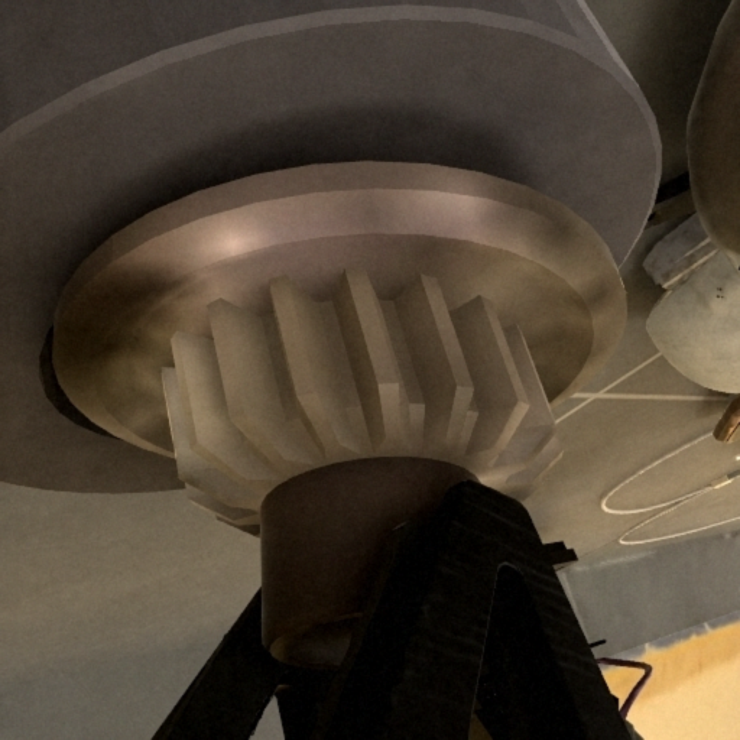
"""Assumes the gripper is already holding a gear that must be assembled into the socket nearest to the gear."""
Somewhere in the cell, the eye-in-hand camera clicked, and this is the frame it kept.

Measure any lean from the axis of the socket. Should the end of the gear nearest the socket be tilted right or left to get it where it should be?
left
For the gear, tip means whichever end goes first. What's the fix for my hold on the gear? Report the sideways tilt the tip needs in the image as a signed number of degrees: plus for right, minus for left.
-12°
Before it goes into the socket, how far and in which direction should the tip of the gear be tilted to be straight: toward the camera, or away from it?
5° toward the camera
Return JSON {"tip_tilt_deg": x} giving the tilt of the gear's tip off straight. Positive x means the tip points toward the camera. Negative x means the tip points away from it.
{"tip_tilt_deg": -5}
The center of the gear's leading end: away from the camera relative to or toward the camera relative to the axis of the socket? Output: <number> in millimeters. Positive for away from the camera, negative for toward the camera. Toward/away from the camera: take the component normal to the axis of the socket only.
-14.1
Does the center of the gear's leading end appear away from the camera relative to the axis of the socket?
no
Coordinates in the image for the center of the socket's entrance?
(302, 336)
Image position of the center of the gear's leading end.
(343, 336)
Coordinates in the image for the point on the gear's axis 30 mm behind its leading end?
(365, 527)
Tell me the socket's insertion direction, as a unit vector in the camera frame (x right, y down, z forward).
[-0.32, -0.86, 0.41]
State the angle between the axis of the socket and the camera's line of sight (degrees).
62°
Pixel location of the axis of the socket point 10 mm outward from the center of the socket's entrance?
(318, 386)
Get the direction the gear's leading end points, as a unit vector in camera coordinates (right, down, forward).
[-0.11, -0.87, 0.48]
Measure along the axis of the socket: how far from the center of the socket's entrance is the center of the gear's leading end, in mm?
9.9 mm
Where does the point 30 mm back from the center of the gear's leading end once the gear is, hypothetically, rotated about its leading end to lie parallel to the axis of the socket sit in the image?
(411, 520)
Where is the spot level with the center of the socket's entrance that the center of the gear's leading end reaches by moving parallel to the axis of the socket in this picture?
(324, 283)
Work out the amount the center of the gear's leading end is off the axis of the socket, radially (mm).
15.5 mm
